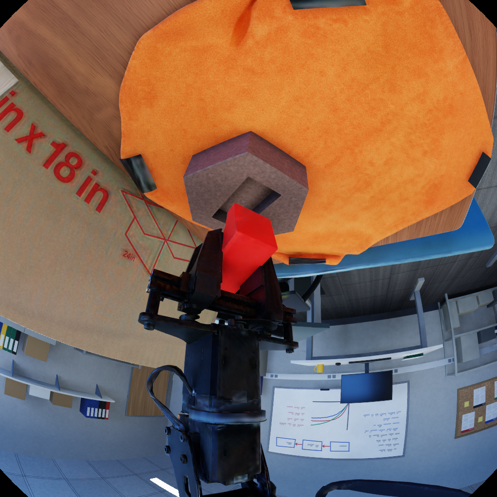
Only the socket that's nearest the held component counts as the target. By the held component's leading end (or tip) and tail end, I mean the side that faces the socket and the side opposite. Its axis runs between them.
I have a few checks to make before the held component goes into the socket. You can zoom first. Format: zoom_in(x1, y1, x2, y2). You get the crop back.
zoom_in(150, 130, 320, 300)
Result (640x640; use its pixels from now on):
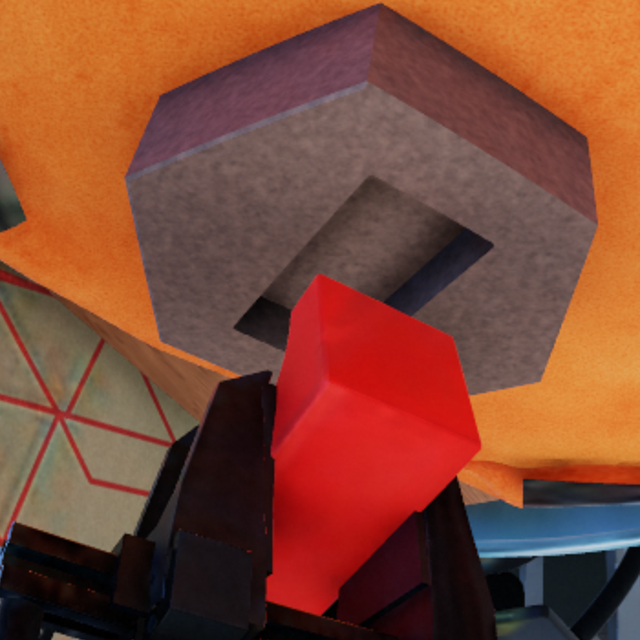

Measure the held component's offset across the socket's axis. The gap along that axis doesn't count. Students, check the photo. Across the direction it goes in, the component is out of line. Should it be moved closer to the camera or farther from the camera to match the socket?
Closer

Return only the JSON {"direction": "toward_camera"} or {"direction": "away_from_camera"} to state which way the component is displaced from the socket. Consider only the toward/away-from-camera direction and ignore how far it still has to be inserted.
{"direction": "away_from_camera"}

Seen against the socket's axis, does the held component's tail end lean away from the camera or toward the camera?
toward

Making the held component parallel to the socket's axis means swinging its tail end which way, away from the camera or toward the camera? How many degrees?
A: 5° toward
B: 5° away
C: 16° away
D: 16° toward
C

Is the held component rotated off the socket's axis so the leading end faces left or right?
left

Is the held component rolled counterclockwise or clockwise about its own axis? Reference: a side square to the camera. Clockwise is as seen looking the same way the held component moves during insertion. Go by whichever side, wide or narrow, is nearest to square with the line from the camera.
clockwise

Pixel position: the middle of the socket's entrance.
[353, 288]

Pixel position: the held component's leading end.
[306, 412]

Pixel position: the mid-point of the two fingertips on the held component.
[314, 438]

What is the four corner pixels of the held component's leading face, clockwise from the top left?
[318, 270], [454, 336], [298, 522], [177, 480]

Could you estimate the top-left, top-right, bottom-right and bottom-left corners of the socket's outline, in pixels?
[370, 173], [496, 245], [340, 376], [231, 328]

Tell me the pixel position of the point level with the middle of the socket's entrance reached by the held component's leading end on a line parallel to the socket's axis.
[326, 291]

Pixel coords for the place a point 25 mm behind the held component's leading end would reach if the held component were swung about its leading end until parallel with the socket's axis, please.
[288, 529]
